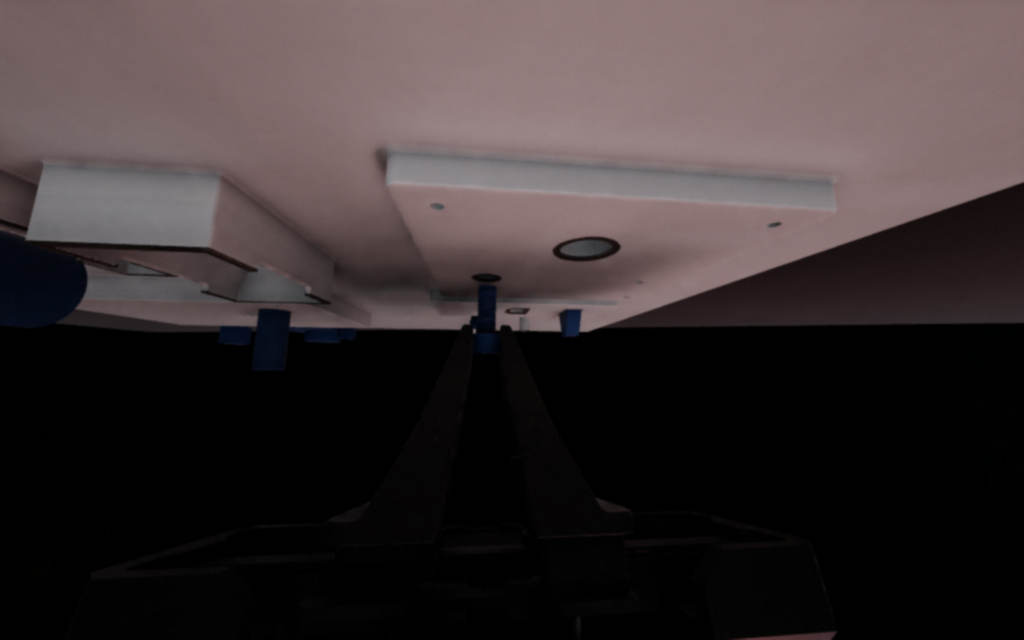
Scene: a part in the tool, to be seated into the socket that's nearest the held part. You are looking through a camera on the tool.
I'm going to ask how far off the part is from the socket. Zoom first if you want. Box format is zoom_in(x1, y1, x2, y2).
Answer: zoom_in(440, 270, 560, 390)
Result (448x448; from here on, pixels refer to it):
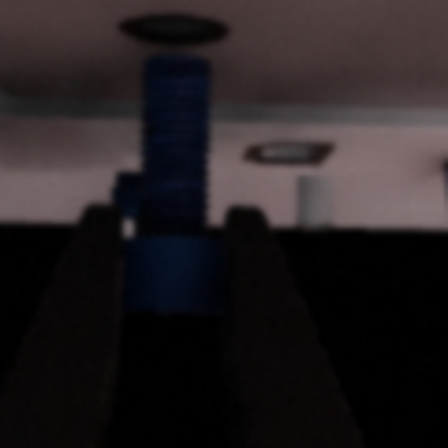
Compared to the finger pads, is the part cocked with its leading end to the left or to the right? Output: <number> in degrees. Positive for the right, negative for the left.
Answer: 0
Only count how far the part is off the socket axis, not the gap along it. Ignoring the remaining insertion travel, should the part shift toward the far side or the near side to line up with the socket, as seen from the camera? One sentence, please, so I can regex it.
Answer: It should shift toward the far side.
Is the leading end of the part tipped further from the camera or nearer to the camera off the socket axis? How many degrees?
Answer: nearer, 2°
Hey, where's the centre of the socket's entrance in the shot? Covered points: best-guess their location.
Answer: (174, 30)
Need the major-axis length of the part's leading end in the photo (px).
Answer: 72 px
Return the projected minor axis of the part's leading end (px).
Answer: 16 px
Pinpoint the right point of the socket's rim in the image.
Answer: (212, 31)
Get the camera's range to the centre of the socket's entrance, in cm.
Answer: 14.3 cm
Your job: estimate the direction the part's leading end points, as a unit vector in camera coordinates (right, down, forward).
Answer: [0.01, -0.99, 0.12]
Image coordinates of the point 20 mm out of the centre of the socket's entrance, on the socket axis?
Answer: (171, 200)
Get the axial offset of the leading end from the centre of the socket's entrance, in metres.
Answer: 0.0047 m
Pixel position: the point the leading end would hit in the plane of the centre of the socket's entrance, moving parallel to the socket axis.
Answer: (178, 22)
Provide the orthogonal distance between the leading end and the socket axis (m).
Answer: 0.0032 m
